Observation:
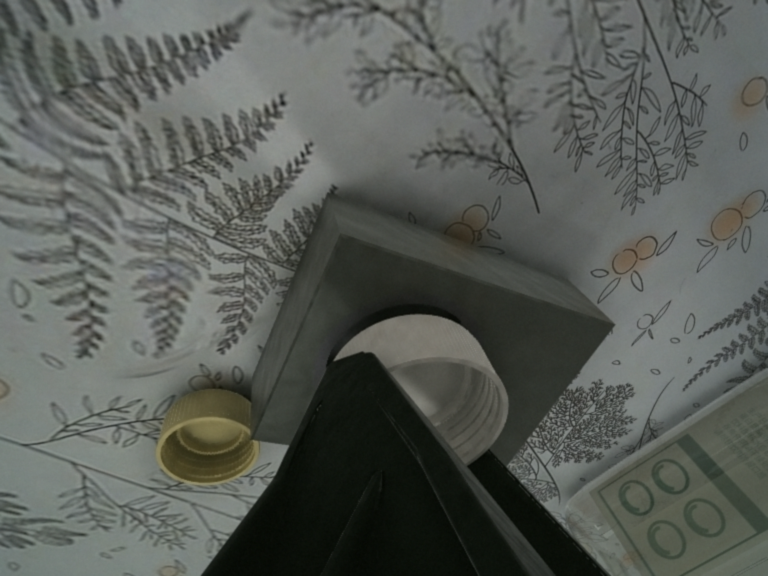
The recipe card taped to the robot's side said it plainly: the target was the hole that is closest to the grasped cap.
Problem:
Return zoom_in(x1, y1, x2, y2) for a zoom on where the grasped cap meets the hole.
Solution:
zoom_in(180, 170, 520, 510)
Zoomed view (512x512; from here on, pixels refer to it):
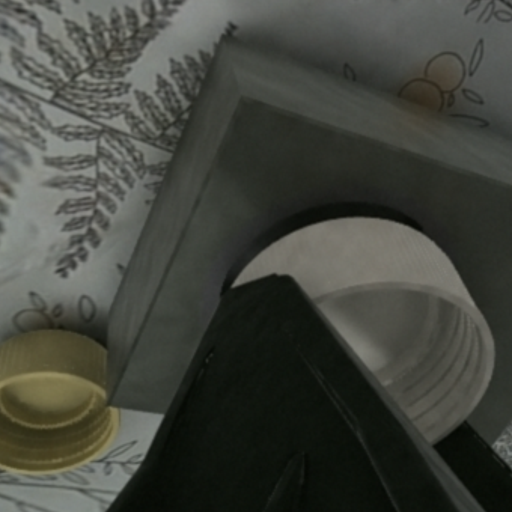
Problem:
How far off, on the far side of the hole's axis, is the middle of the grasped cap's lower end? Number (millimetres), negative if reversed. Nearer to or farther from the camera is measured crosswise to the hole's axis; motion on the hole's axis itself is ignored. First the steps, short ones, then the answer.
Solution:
Leading end at (339,311), hole at (333,298)
Gap along the axis ≈ 8.6 mm
Pushed straight in, it lands at (327,278)
Its miss has a component of 20.3 px to the near side
Scale that way ≈ 4.23 px/mm
Offset = 20.3 / 4.23 = 4.8 mm
Answer: -4.8
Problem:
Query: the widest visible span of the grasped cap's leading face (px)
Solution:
239 px
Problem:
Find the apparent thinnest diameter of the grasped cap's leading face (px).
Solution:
172 px
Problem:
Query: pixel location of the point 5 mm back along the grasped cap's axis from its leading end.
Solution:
(346,332)
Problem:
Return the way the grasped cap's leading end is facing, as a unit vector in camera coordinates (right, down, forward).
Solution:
[-0.18, -0.53, 0.83]
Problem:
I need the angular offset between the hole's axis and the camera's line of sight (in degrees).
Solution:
43 deg
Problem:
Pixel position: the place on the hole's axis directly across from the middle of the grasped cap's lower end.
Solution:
(345,331)
